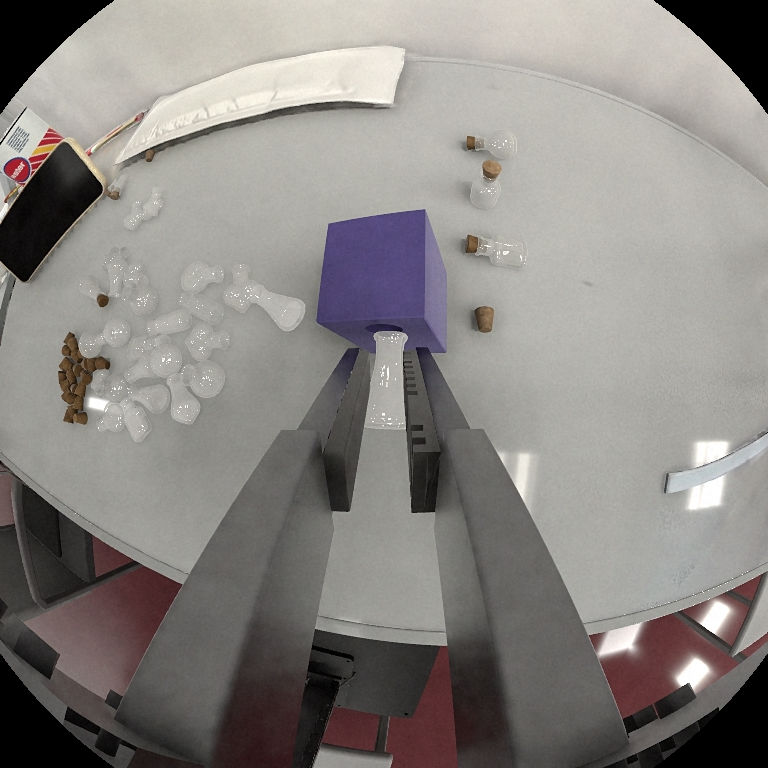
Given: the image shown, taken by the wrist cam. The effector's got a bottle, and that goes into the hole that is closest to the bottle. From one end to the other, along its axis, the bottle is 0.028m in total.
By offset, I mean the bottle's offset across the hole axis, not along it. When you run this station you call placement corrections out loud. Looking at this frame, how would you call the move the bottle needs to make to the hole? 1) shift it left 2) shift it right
1
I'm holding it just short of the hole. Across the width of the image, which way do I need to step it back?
To the left.
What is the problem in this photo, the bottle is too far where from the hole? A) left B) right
B
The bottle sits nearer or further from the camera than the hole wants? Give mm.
Nearer, 4 mm.
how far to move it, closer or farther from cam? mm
farther, 4 mm
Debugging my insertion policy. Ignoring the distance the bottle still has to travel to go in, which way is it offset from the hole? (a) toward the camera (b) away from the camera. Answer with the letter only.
a
